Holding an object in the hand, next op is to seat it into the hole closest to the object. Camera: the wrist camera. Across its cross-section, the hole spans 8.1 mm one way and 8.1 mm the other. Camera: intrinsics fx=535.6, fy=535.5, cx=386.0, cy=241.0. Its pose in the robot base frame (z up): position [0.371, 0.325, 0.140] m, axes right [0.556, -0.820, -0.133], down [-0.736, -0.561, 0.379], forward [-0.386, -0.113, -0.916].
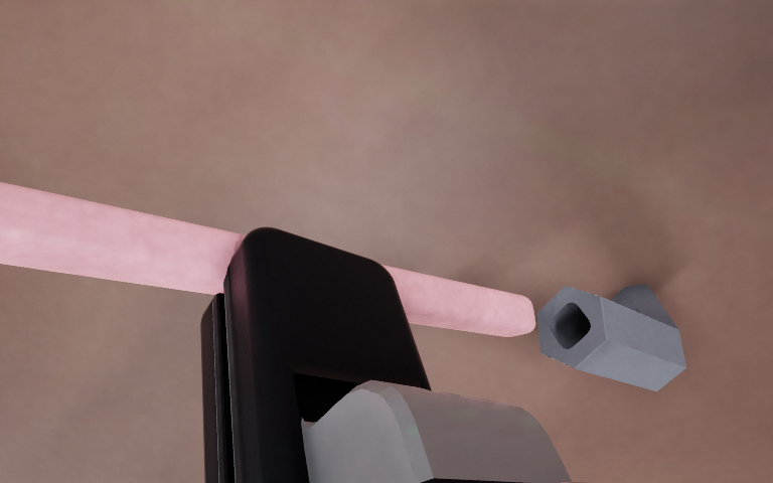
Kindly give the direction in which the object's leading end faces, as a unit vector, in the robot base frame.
[0.03, -0.80, -0.61]
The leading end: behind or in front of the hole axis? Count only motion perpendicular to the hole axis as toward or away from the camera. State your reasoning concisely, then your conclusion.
Leading end at x=523, y=318, hole at x=569, y=325
Gap along the axis ≈ 10.7 mm
Pushed straight in, it lands at x=555, y=328
Its miss has a component of 12.0 px away from the viewer
Scale that way ≈ 4.13 px/mm
Offset = 12.0 / 4.13 = 2.9 mm
So: Behind
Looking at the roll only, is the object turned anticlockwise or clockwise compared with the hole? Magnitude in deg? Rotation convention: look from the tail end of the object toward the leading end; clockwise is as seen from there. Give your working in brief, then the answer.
Across its leading end, its midline runs from x=520, y=301 to x=526, y=335
Matched to the hole, that would run from x=513, y=305 to x=532, y=331
So it's rolled about 29° clockwise
So: Clockwise, 29°
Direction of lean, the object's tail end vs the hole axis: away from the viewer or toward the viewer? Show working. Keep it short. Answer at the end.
Leading end at x=523, y=318
50 mm back along its center line: x=313, y=280
If it were straight, that would be at x=307, y=245
The difference has a component of 14.6 px toward the viewer
At about 3.21 px/mm, that's 14.6 / 3.21 = 4.5 mm
Its tail end leans asin(4.5 / 50) = 5° that way, so its leading end points away from the viewer
So: Toward
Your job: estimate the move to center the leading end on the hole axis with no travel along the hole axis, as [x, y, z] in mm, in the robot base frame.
[2.9, -0.8, 1.4]
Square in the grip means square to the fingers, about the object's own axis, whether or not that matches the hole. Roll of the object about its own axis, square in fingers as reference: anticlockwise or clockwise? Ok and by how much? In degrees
Clockwise, 26°
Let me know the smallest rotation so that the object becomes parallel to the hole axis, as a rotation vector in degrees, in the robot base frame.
[-7, 1, -1]
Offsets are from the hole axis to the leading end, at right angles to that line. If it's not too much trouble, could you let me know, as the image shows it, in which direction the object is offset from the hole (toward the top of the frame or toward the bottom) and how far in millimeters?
Toward the bottom of the frame, 1.6 mm
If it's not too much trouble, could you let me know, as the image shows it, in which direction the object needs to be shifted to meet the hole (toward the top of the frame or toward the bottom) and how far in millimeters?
Toward the top of the frame, 1.6 mm
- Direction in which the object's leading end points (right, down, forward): [0.75, 0.20, 0.63]
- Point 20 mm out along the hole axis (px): x=506, y=303
